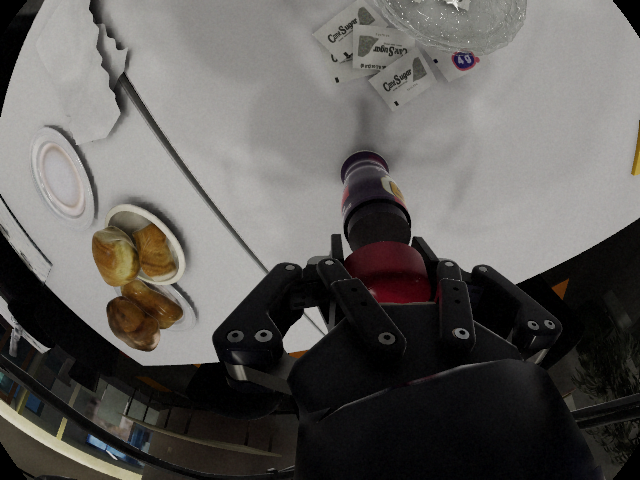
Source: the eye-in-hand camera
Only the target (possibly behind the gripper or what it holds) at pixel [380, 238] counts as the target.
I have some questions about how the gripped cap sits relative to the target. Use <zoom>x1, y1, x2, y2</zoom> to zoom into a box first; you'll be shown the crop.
<zoom>310, 190, 460, 340</zoom>
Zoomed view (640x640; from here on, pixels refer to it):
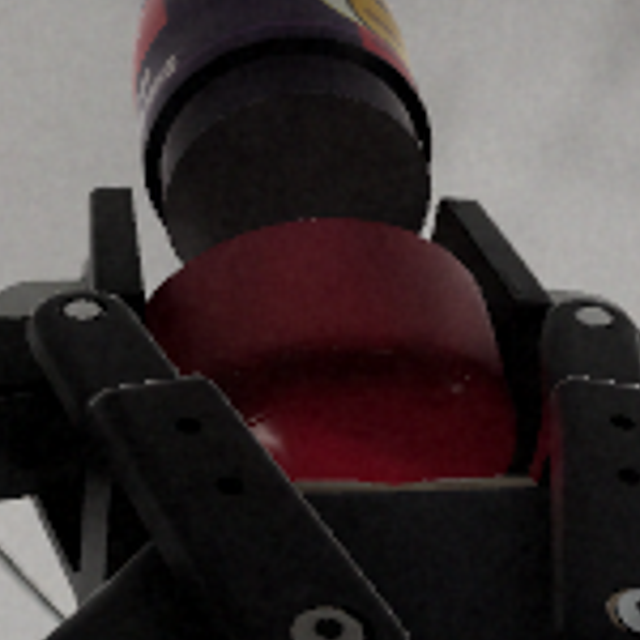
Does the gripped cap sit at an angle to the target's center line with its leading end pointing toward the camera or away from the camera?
toward
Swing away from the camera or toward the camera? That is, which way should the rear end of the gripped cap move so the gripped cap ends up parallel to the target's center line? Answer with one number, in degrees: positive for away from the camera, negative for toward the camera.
-3
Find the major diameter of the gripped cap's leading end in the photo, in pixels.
366 px
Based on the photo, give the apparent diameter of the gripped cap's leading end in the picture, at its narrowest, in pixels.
244 px
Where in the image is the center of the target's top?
(299, 208)
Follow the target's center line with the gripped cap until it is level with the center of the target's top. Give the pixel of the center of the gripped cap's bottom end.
(284, 228)
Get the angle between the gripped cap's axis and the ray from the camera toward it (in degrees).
49 degrees
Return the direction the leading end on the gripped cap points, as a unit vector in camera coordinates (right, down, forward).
[0.04, -0.65, 0.76]
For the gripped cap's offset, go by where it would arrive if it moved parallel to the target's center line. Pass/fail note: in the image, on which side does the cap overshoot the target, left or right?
Left
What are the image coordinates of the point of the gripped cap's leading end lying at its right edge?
(486, 320)
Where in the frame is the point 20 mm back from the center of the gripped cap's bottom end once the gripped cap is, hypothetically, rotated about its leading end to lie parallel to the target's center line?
(326, 469)
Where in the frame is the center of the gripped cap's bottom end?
(307, 356)
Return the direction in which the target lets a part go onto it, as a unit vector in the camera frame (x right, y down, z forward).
[0.05, -0.61, 0.79]
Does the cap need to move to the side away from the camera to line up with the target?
No
